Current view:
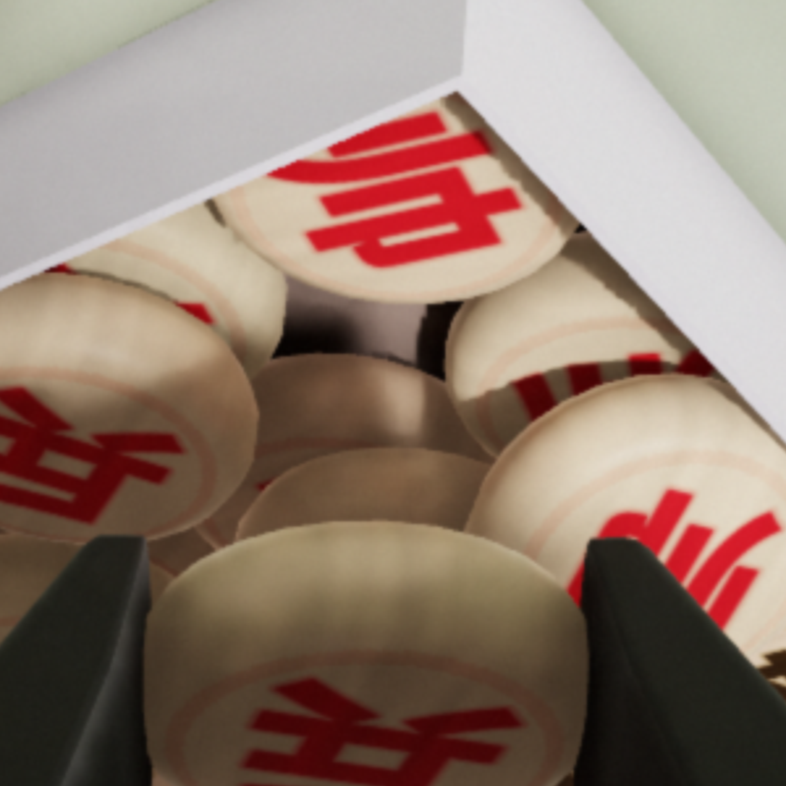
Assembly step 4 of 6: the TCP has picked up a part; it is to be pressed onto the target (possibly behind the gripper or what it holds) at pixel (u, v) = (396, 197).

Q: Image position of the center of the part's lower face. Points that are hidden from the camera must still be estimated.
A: (365, 624)
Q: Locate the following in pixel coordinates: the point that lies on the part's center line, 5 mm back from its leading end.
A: (365, 703)
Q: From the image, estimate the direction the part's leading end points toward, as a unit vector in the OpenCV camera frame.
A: [-0.02, -0.74, 0.67]
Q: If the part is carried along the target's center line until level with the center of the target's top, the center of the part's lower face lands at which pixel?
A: (398, 239)
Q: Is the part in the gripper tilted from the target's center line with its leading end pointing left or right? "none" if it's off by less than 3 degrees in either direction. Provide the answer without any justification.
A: left
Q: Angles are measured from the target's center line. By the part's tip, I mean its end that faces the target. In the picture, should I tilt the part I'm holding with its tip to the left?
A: No
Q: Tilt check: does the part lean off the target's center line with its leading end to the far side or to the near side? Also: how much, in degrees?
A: far side, 1 degree
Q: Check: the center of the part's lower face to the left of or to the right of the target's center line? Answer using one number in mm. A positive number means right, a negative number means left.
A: 0
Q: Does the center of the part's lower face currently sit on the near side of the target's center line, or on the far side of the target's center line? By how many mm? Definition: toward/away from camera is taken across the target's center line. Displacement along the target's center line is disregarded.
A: far side, 4 mm
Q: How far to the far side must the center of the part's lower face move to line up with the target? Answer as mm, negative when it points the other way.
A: -4
